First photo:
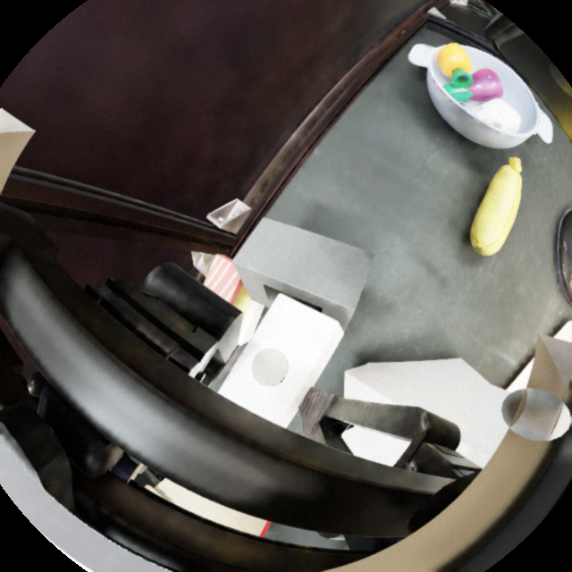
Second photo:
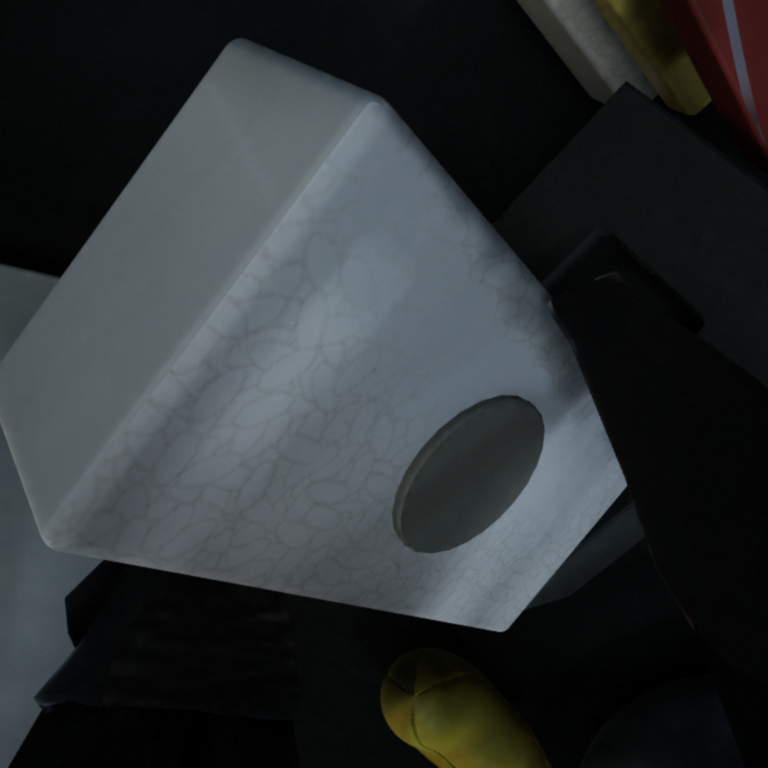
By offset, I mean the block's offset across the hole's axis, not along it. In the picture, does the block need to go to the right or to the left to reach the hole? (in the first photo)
It needs to go to the left.

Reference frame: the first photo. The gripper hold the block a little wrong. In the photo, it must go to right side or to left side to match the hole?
Left side

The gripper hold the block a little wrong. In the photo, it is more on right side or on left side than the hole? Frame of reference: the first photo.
Right side

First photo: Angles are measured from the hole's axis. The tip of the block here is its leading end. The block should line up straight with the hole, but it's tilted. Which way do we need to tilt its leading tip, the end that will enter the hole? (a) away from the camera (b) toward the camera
a

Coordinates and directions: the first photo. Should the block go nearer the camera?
No

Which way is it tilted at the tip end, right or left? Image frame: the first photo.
right
